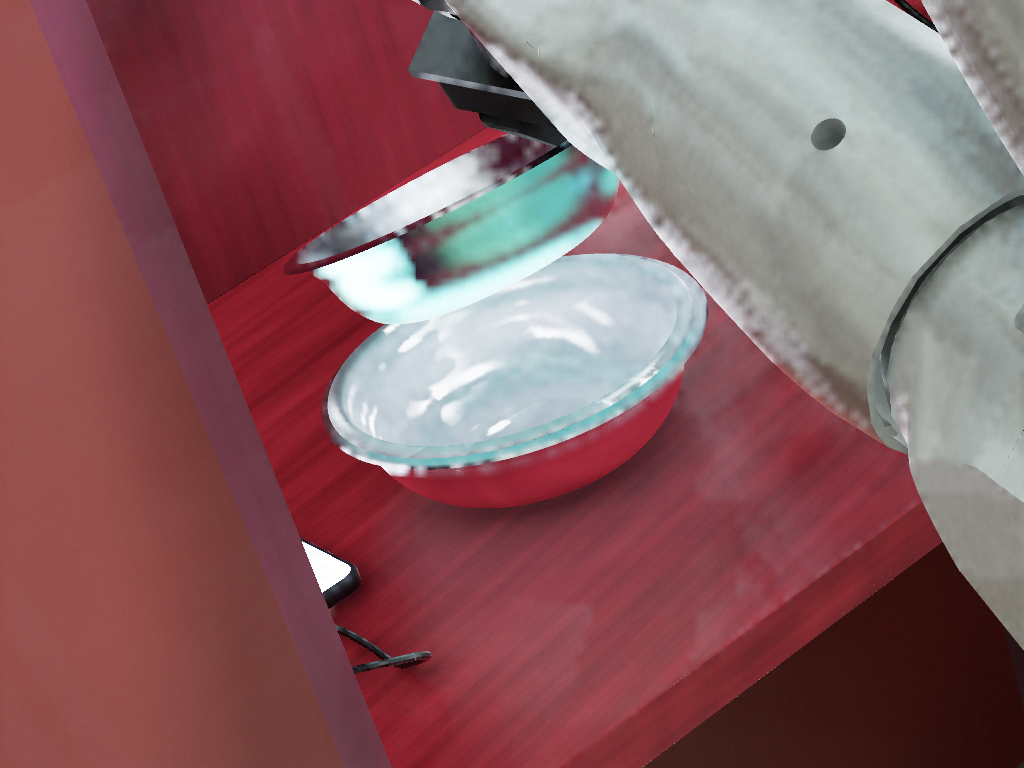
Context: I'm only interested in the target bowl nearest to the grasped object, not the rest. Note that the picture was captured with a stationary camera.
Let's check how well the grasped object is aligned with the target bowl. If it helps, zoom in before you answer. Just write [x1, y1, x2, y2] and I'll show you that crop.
[110, 30, 740, 660]
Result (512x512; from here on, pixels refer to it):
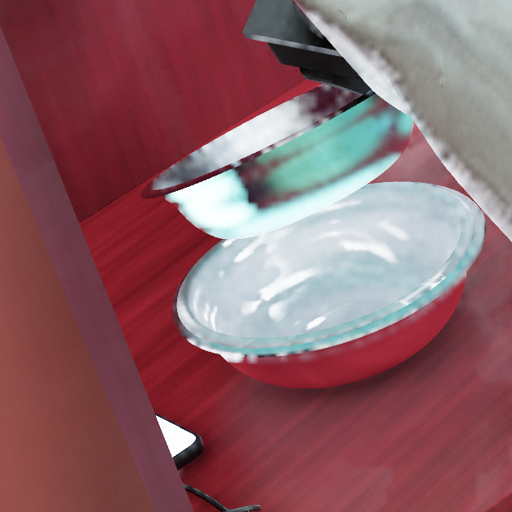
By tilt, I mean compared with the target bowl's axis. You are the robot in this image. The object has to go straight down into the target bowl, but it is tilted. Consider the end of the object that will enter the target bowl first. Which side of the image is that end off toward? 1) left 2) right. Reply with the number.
2
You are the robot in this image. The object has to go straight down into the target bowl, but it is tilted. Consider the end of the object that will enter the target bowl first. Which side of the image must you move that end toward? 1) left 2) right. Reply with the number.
1
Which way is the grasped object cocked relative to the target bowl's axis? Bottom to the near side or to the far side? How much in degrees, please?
near side, 16°
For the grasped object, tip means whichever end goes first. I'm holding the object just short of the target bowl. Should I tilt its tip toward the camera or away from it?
Away from the camera.
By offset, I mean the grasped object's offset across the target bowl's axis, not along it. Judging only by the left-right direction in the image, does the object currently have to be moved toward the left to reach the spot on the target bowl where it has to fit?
Yes
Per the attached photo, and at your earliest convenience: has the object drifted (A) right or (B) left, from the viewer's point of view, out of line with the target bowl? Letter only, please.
A
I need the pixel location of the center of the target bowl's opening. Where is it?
(323, 258)
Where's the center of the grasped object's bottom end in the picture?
(317, 197)
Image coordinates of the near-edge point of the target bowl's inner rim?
(344, 322)
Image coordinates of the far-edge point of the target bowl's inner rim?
(304, 202)
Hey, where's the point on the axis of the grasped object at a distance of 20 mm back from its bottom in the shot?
(301, 165)
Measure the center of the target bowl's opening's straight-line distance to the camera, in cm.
111.9 cm
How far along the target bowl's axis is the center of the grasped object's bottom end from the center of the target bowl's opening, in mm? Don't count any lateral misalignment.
38.0 mm
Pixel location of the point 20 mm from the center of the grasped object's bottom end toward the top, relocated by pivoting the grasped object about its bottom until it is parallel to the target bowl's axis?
(307, 166)
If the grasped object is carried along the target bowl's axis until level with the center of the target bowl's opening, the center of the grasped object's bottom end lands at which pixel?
(336, 254)
